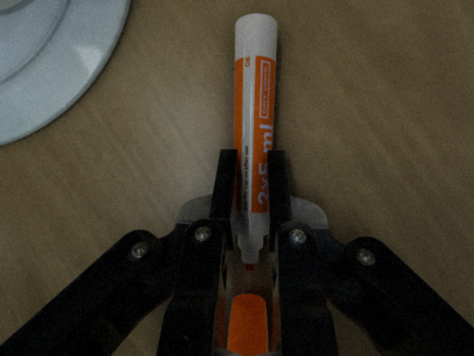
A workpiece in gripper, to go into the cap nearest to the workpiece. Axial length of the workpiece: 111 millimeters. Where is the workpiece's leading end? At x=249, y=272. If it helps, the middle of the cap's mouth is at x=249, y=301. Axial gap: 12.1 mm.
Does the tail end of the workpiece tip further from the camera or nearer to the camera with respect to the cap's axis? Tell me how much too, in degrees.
2 degrees nearer

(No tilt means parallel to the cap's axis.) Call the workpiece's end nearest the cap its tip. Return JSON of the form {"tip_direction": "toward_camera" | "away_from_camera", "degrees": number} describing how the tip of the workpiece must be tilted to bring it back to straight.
{"tip_direction": "toward_camera", "degrees": 2}

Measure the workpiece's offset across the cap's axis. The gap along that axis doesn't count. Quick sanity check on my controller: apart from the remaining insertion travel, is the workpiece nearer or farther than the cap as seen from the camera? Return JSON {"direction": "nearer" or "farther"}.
{"direction": "farther"}
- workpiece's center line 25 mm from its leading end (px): x=251, y=218
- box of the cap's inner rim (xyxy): [235, 294, 263, 308]
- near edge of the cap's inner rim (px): x=248, y=308
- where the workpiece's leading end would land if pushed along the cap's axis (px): x=248, y=299
